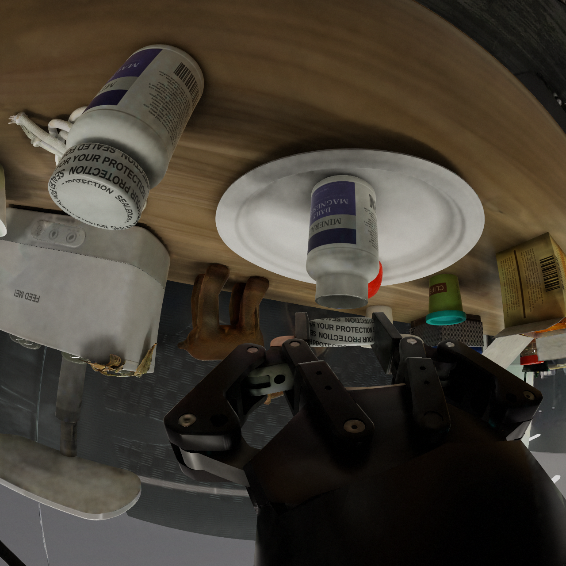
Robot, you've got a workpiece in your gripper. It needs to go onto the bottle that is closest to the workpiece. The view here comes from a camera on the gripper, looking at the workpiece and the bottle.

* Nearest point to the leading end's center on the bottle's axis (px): [340, 319]
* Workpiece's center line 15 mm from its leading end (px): [341, 345]
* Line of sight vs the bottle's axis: 74°
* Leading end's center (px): [340, 319]
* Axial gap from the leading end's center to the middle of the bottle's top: 10.6 mm

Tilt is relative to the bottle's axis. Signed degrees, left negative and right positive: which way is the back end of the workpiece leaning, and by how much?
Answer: +5°

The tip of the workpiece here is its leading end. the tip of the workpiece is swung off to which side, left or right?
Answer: left

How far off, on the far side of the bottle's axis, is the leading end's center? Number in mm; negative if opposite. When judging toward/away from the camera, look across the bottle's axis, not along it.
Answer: -0.1
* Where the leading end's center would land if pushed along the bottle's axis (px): [341, 302]
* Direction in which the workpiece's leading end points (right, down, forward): [-0.01, -0.98, 0.20]
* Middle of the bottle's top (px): [341, 302]

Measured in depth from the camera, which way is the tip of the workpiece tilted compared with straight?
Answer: Toward the camera

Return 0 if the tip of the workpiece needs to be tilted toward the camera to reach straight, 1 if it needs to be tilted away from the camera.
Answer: 1
